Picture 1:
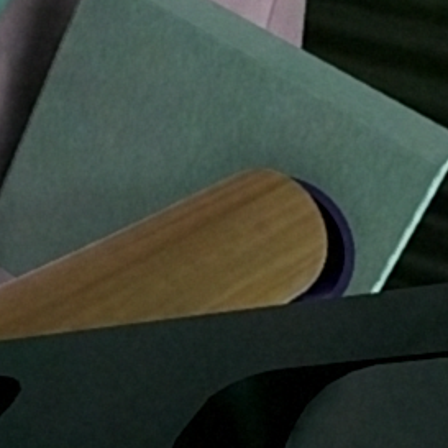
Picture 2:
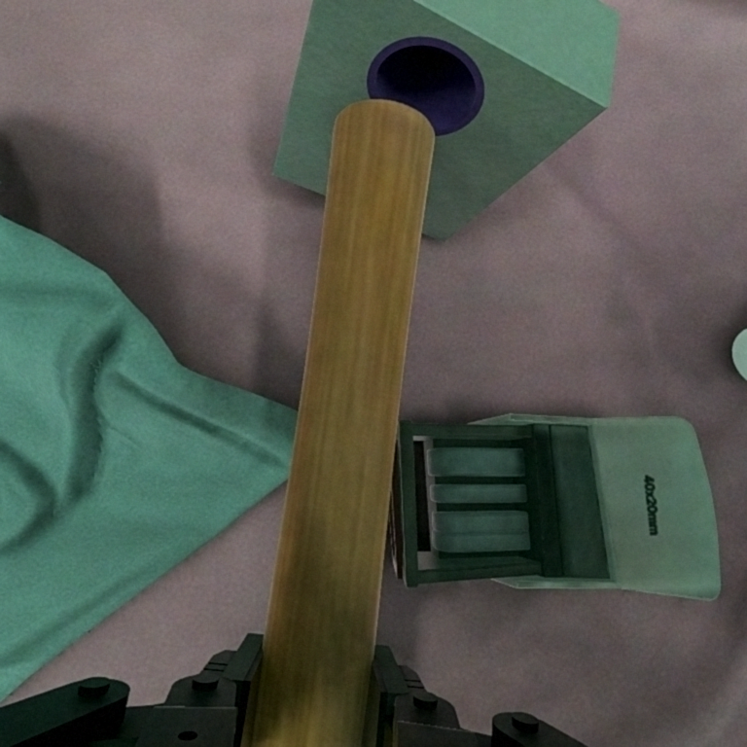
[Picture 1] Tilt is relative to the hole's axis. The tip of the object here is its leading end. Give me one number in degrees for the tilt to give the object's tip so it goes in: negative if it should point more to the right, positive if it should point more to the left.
+11°
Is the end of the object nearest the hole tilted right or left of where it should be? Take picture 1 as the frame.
right
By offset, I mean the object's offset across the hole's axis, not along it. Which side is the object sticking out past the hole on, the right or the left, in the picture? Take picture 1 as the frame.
right
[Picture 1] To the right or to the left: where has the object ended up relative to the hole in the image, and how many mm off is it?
To the right, 2 mm
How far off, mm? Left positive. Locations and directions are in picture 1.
-2 mm
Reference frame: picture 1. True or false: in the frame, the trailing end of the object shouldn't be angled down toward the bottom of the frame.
True
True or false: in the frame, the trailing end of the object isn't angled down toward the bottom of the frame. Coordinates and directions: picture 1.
False
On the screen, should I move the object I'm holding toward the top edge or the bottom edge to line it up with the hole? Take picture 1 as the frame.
bottom
